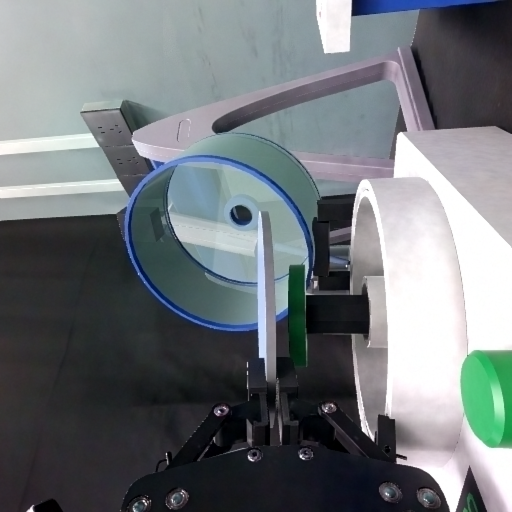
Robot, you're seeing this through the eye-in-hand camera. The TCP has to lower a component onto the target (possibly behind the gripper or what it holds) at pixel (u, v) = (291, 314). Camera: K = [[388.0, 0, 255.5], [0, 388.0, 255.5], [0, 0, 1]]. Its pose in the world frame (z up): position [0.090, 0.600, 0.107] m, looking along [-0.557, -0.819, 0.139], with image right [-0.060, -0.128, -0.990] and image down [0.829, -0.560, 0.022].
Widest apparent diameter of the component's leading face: 217 px
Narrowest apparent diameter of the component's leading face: 12 px
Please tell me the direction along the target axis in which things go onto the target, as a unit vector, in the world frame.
[0.00, 0.00, -1.00]
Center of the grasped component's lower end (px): (268, 314)
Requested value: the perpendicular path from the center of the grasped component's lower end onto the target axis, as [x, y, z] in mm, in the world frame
[-1.7, -3.7, 0.0]
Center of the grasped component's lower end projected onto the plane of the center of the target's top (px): (290, 314)
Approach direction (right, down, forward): [0.99, -0.02, -0.14]
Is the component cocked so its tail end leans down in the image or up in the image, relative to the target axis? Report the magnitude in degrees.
Down, 1 degree
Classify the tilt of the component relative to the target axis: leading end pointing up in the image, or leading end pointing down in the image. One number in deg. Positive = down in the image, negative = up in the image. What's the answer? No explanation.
-1
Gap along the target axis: 11.8 mm
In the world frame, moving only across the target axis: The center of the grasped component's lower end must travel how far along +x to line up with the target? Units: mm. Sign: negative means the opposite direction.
-1.7
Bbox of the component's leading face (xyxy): [263, 210, 276, 427]
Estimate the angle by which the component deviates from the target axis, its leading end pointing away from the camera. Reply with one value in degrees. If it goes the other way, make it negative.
9
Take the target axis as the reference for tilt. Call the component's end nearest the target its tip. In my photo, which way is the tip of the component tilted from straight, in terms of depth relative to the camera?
Away from the camera
